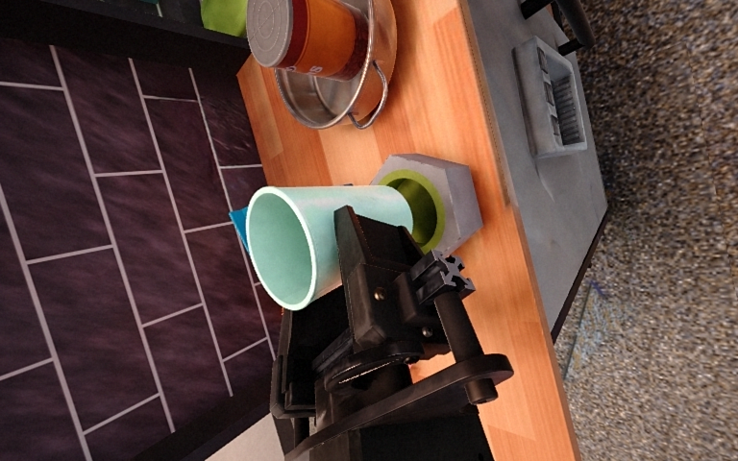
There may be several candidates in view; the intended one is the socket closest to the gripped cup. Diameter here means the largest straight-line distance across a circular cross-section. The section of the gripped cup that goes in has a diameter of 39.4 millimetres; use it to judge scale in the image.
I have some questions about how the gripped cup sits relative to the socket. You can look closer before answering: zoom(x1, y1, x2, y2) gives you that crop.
zoom(220, 100, 470, 350)
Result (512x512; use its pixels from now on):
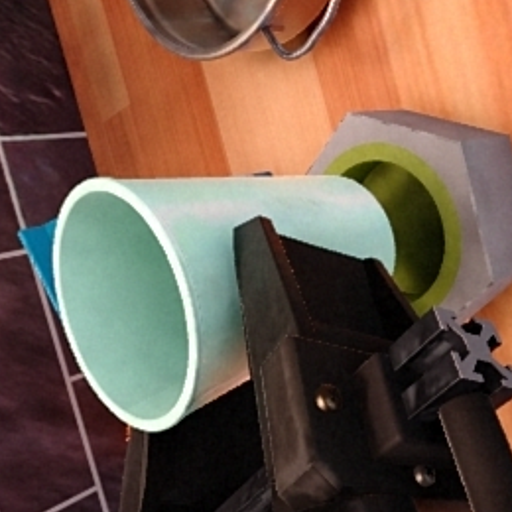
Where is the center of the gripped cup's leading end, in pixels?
[339, 245]
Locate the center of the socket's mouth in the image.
[377, 235]
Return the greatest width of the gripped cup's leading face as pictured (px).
139 px
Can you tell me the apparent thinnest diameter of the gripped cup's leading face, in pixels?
106 px
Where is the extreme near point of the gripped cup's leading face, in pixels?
[394, 228]
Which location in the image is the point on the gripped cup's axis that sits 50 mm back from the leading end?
[186, 288]
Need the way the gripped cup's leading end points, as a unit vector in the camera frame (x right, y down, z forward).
[0.67, -0.20, 0.72]
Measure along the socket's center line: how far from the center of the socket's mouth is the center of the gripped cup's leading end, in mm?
14 mm
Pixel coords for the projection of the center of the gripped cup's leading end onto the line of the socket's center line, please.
[346, 245]
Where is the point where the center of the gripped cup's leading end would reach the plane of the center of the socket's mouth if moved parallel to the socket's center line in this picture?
[370, 235]
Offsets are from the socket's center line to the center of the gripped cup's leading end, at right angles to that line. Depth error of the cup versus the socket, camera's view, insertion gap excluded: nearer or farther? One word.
farther
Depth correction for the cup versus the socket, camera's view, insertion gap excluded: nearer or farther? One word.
nearer
